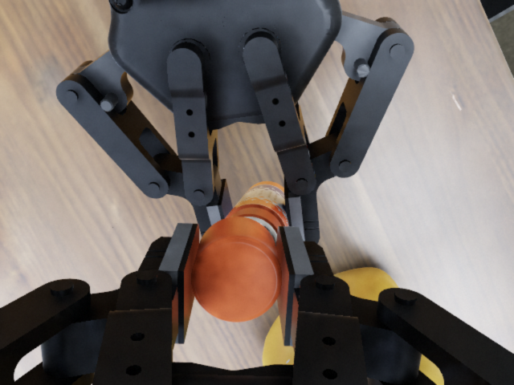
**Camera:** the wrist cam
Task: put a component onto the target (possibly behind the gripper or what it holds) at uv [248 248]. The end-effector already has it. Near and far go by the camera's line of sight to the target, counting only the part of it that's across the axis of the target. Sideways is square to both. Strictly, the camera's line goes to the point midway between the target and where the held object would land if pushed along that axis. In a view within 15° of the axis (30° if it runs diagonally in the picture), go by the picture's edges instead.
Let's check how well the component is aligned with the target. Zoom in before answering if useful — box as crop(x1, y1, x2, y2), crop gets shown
crop(170, 190, 320, 340)
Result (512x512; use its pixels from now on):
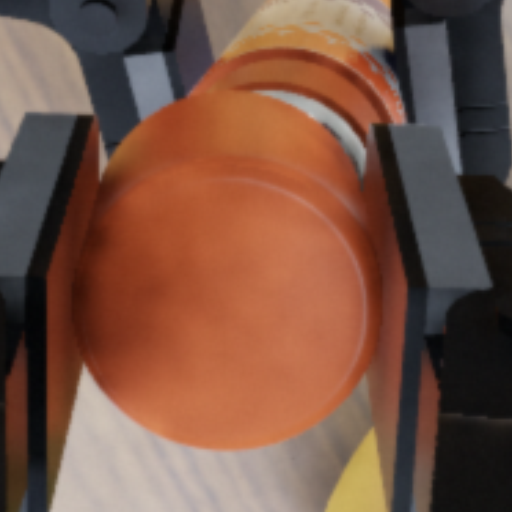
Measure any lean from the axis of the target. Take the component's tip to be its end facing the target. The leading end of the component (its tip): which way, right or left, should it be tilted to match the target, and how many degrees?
Right, 8°
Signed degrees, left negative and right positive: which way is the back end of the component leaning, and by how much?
+8°
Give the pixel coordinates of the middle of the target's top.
(267, 198)
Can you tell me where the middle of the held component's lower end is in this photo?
(230, 220)
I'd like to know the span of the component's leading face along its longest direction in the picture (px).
271
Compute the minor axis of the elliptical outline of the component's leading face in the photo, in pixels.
256
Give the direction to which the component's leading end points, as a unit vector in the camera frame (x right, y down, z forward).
[-0.03, -0.19, 0.98]
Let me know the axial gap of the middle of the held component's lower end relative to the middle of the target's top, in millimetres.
9
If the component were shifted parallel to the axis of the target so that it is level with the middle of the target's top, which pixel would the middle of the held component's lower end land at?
(242, 197)
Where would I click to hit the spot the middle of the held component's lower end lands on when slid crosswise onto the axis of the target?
(255, 222)
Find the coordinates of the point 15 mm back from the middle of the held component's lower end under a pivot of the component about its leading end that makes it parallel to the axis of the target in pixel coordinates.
(206, 264)
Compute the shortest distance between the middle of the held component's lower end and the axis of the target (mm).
3
